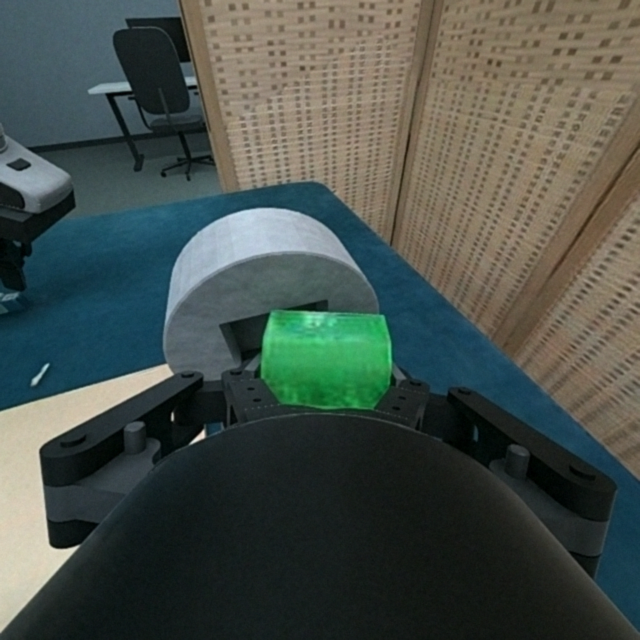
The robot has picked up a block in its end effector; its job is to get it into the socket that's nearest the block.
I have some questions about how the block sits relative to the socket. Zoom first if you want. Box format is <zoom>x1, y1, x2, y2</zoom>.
<zoom>120, 170, 420, 470</zoom>
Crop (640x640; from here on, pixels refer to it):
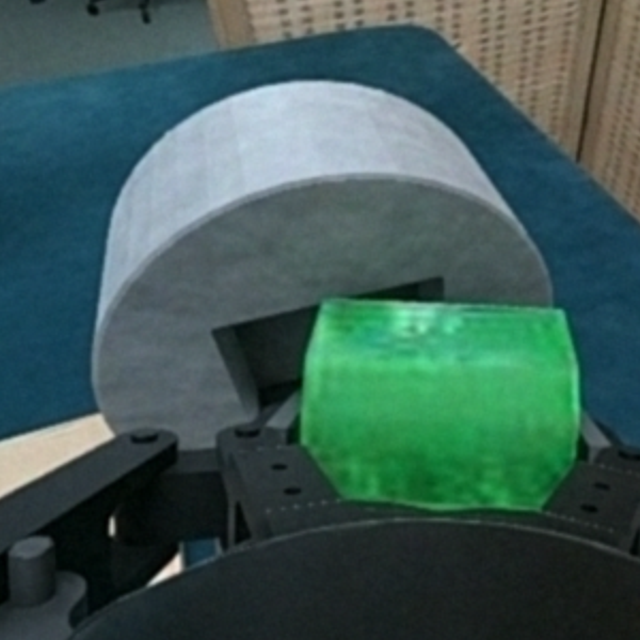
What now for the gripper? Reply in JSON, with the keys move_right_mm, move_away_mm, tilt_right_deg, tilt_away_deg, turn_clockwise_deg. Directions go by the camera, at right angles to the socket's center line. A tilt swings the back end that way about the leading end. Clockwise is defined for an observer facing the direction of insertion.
{"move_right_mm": -24.2, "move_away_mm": -0.4, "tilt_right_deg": 17, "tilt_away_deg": 11, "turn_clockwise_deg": -6}
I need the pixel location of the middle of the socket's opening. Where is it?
[346, 375]
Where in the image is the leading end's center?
[437, 388]
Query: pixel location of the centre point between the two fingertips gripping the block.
[435, 430]
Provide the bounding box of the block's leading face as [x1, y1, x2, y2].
[322, 296, 564, 463]
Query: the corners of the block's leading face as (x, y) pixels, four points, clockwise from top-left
[322, 296], [564, 307], [531, 463], [335, 453]
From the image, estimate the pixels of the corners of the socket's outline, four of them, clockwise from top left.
[209, 329], [443, 275], [448, 409], [265, 459]
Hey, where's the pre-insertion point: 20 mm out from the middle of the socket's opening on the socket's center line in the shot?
[360, 427]
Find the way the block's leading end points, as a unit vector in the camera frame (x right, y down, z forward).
[0.03, -0.59, 0.81]
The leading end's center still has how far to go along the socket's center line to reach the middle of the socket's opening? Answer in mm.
15.6 mm
